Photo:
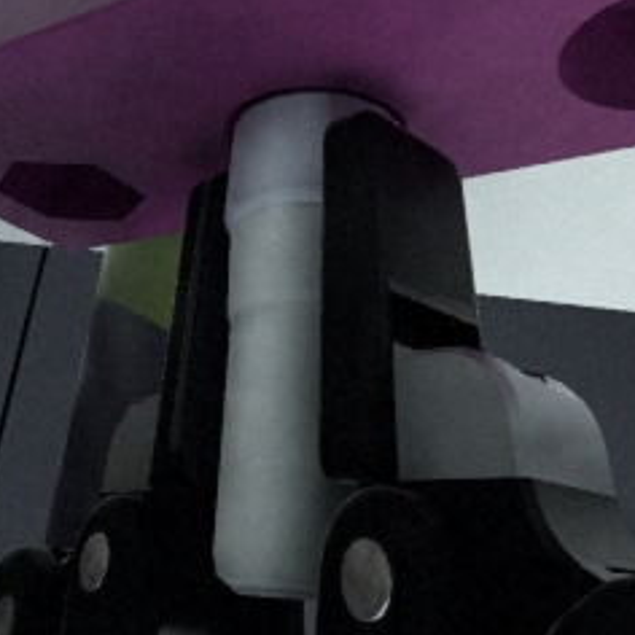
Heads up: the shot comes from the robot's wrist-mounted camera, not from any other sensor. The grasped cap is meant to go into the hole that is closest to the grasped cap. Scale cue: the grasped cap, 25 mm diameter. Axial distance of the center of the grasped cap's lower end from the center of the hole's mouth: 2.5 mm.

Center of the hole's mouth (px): (315, 136)
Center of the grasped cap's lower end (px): (318, 136)
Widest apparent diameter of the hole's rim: 184 px
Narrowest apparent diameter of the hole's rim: 91 px
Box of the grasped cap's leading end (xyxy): [234, 90, 404, 175]
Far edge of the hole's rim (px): (315, 177)
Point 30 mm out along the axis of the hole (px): (312, 346)
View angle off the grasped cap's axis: 61.0°
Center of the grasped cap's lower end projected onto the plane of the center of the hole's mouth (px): (318, 121)
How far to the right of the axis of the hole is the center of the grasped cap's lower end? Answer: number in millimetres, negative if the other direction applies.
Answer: 0.5
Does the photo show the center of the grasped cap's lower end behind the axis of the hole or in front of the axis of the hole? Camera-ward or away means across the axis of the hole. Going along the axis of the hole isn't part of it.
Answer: In front
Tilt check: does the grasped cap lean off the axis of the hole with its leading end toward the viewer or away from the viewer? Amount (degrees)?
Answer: 0.3° away
